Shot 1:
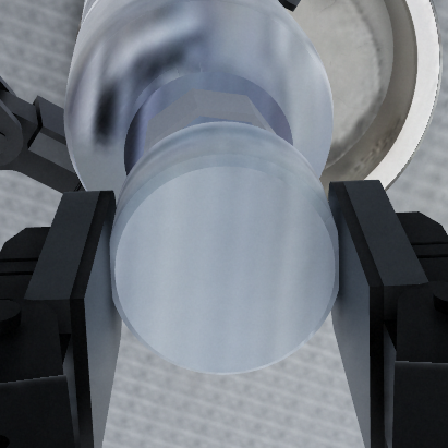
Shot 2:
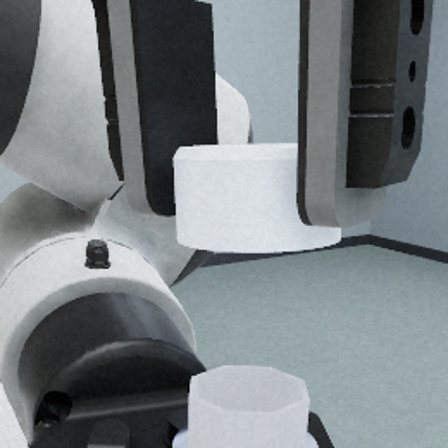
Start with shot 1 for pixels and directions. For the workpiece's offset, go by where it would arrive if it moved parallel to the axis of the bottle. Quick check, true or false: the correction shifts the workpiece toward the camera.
False
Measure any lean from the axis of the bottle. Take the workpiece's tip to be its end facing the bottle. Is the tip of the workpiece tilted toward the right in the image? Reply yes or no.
yes
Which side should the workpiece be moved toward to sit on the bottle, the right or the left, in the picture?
right
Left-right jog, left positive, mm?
-1 mm
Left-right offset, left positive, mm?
1 mm
